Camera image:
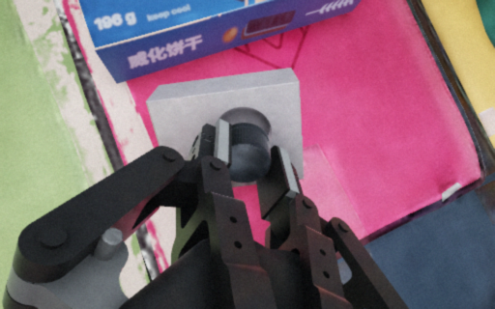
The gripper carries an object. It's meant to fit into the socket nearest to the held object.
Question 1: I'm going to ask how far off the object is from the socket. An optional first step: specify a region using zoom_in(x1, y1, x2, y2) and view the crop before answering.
zoom_in(190, 70, 310, 190)
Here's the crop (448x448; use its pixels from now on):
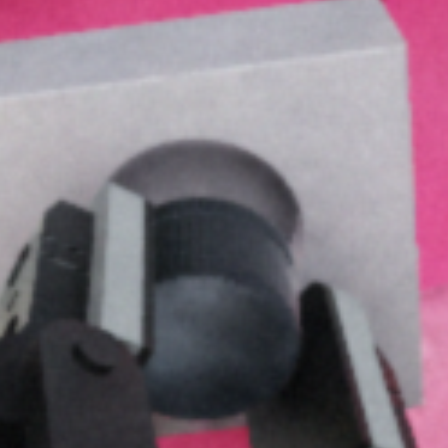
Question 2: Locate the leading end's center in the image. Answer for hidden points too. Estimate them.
(200, 274)
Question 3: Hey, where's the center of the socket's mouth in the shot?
(195, 241)
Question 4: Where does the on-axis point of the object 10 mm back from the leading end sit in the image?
(200, 317)
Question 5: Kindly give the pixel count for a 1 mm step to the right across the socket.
6.7
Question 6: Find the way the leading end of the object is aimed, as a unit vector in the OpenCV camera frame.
[-0.01, -0.63, 0.78]
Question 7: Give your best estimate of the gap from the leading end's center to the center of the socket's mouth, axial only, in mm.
3.3 mm
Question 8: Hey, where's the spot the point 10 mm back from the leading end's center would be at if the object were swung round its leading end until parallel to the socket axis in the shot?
(200, 306)
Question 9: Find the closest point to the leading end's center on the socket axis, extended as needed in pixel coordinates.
(196, 250)
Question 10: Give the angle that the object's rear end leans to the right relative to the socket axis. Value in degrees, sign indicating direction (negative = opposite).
0
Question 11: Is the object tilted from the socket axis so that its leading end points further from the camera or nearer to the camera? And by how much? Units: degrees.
Nearer, 10 degrees
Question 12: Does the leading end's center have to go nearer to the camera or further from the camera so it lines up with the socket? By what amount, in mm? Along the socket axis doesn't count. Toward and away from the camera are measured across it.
Nearer, 3.9 mm
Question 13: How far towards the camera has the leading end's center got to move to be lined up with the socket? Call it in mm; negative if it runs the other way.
3.9
